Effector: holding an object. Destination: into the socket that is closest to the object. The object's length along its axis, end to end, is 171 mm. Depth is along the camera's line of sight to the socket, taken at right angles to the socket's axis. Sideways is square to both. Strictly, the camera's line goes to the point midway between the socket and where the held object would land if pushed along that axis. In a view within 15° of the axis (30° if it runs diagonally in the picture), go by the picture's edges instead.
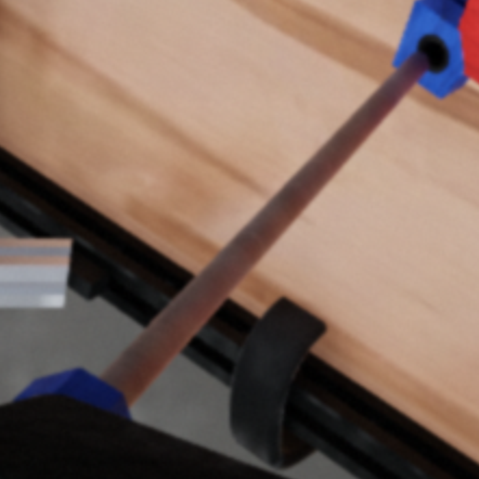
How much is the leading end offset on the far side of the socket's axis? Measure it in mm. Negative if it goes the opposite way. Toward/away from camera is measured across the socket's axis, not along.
-0.2

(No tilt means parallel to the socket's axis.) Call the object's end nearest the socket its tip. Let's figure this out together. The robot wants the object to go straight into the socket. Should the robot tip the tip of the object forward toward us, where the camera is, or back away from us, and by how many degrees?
Forward toward us, 20 degrees.

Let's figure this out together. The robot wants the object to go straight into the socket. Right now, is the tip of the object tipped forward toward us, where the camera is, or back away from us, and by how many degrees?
Back away from us, 20 degrees.

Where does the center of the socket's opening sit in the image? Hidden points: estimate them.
(433,53)

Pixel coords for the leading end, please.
(422,58)

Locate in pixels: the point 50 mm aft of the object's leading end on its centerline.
(344,143)

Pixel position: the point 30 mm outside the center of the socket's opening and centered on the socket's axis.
(336,102)

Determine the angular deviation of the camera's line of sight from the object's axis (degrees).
21°

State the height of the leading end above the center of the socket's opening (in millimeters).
3.6 mm

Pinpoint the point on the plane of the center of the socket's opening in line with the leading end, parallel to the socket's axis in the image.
(433,52)

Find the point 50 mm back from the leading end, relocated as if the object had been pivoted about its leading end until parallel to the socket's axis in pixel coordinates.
(245,148)
